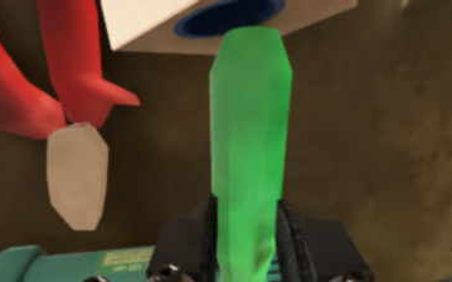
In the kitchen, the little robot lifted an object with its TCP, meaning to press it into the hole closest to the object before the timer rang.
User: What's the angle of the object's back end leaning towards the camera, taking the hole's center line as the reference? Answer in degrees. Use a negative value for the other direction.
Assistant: 0
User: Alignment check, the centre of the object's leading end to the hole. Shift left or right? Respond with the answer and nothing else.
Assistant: Left
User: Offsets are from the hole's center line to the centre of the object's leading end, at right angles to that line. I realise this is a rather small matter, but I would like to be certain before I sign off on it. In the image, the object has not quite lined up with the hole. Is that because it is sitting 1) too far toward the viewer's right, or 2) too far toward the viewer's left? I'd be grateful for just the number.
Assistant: 1
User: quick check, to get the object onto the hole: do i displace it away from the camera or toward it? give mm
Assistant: toward the camera, 8.5 mm
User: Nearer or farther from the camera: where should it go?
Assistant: nearer
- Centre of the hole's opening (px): (228, 19)
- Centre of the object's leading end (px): (251, 33)
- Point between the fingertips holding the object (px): (244, 205)
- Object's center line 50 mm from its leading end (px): (245, 200)
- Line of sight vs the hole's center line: 75°
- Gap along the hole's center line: 2.9 mm
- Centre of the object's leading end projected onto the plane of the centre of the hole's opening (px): (250, 22)
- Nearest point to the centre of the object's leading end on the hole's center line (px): (230, 31)
